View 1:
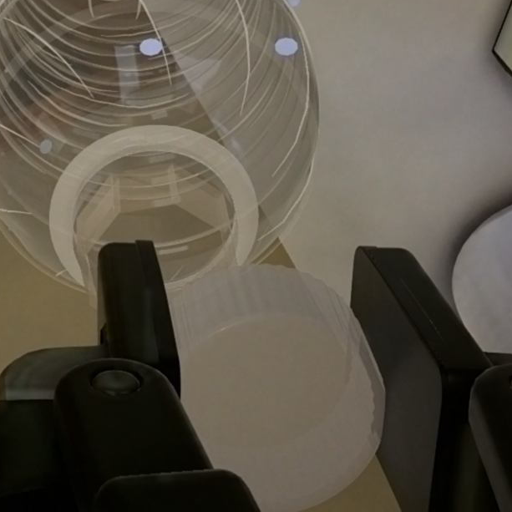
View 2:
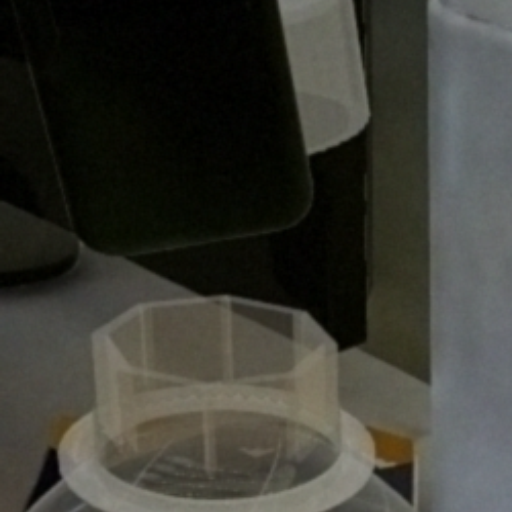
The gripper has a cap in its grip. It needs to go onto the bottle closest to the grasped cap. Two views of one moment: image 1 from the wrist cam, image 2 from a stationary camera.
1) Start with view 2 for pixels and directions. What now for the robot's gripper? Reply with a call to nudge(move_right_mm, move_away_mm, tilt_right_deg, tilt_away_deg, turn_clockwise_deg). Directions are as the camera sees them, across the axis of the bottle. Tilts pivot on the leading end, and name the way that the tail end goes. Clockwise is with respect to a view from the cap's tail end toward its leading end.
nudge(-1.8, -11.9, 8, 0, 0)
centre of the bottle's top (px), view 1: (158, 266)
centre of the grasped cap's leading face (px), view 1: (254, 363)
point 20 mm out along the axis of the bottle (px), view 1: (166, 350)
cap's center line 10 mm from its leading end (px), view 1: (266, 404)
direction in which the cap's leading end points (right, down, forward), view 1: [0.00, -0.31, 0.95]
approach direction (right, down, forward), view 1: [0.01, -0.43, 0.90]
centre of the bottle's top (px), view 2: (216, 339)
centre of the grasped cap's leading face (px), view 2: (226, 124)
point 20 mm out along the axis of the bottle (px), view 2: (208, 148)
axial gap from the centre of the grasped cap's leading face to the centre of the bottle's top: 19 mm
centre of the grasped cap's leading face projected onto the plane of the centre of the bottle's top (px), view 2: (232, 295)
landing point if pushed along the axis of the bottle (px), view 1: (238, 283)
